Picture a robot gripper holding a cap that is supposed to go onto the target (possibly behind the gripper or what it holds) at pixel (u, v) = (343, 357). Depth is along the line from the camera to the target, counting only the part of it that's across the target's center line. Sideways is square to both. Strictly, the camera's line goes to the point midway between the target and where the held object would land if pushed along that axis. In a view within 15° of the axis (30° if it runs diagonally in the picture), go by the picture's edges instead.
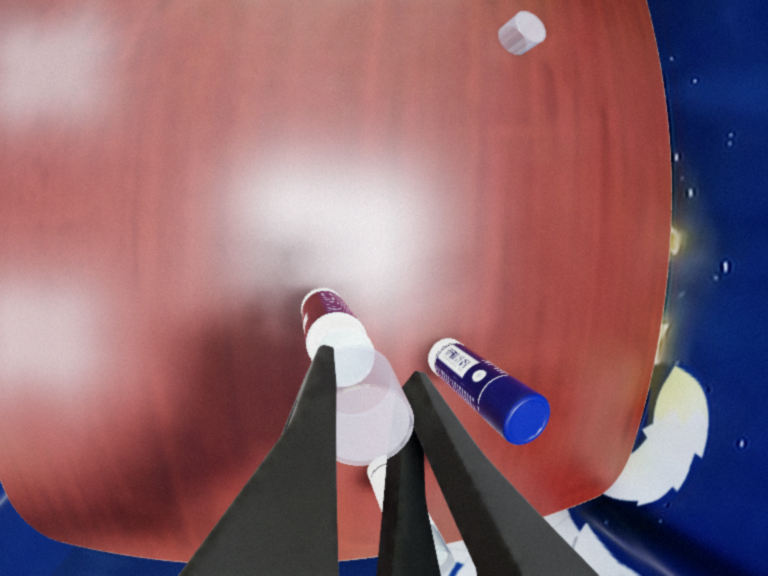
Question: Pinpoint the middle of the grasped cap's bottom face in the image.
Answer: (353,382)

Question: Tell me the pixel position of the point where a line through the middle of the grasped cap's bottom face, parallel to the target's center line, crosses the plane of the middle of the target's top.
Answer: (344,362)

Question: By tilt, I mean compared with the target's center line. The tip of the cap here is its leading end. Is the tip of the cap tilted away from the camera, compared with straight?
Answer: No

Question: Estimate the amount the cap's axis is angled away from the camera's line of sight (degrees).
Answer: 29 degrees

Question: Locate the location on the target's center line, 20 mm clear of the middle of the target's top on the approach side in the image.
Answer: (353,378)

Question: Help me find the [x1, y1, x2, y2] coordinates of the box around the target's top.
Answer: [311, 326, 375, 387]

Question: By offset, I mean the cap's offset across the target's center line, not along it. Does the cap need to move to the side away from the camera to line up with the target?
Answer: No

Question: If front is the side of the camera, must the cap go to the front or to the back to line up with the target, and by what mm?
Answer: To the front, 2 mm.

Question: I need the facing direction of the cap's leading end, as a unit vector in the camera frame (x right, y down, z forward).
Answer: [-0.19, -0.25, 0.95]

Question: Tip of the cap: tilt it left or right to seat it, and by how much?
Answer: Left by 5°

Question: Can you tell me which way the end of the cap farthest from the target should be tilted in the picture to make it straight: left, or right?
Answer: Right

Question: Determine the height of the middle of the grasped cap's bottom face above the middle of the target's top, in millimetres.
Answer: 19 mm
